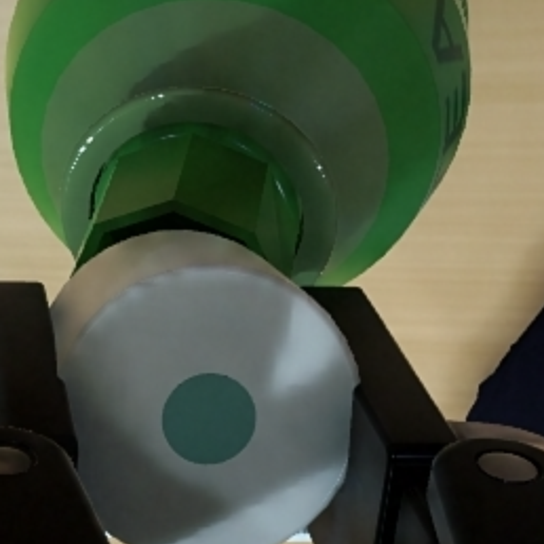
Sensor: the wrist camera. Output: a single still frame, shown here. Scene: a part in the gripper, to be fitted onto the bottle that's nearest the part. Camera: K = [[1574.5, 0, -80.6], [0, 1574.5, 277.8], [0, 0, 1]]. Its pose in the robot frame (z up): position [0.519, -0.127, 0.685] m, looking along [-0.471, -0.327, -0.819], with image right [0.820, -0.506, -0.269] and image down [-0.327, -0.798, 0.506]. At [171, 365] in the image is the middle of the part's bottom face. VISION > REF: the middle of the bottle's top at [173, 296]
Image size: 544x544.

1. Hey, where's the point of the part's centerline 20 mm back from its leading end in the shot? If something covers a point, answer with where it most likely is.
[207, 417]

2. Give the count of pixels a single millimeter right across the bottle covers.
9.0

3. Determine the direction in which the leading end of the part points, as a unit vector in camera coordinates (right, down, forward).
[-0.01, -0.19, 0.98]

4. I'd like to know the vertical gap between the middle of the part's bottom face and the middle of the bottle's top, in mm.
10 mm

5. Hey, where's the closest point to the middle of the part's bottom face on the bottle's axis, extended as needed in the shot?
[161, 343]

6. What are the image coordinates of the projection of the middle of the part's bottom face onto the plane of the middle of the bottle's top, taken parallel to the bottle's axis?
[183, 317]

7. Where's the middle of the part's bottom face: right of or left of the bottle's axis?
Right

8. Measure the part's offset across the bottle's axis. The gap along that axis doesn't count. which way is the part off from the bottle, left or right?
right

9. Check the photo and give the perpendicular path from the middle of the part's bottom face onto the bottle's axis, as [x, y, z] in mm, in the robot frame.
[0.2, 2.9, 0.0]

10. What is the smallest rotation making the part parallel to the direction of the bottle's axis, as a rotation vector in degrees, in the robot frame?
[9, -24, 0]

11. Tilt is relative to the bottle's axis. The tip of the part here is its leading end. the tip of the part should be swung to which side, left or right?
right

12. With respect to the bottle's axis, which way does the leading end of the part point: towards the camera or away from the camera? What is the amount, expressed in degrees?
Away, 23°

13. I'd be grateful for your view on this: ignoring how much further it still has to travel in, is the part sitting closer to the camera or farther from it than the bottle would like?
farther

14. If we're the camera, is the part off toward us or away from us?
away from us
